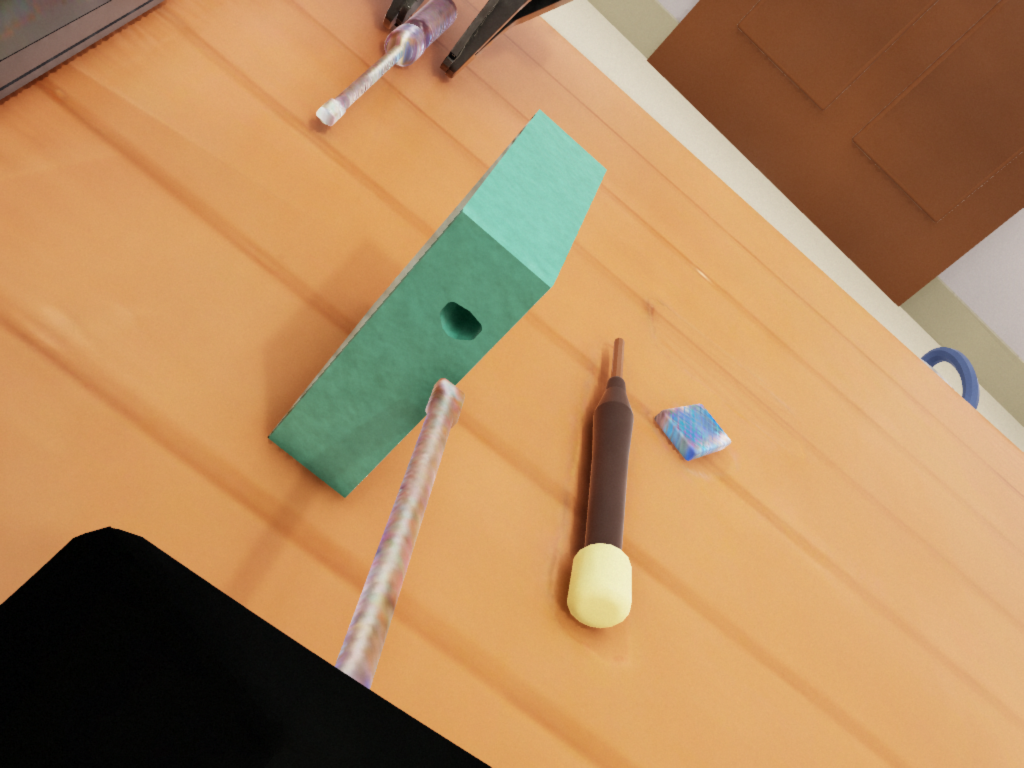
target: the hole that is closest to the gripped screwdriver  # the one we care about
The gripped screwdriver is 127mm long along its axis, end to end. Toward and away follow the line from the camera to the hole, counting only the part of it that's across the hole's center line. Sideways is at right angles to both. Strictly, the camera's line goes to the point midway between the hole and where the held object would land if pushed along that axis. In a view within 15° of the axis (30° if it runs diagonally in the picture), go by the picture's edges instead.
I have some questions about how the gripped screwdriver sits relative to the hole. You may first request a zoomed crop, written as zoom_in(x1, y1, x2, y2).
zoom_in(300, 250, 590, 540)
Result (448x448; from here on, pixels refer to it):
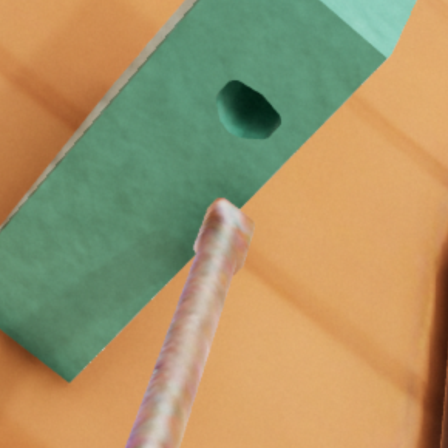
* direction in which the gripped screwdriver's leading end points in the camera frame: [0.09, -0.42, 0.90]
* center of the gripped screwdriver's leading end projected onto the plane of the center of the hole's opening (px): (241, 198)
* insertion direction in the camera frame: [0.22, -0.49, 0.84]
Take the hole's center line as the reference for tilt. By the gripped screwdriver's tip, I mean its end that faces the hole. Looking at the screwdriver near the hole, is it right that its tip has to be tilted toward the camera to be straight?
Yes
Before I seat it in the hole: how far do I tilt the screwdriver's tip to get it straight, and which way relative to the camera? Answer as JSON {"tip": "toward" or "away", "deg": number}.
{"tip": "toward", "deg": 8}
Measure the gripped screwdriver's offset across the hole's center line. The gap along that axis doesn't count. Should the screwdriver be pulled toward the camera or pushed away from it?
pulled
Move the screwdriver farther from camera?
No
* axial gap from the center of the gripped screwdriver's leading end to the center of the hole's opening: 4 mm
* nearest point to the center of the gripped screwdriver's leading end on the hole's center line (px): (235, 129)
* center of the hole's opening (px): (245, 113)
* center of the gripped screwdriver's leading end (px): (232, 215)
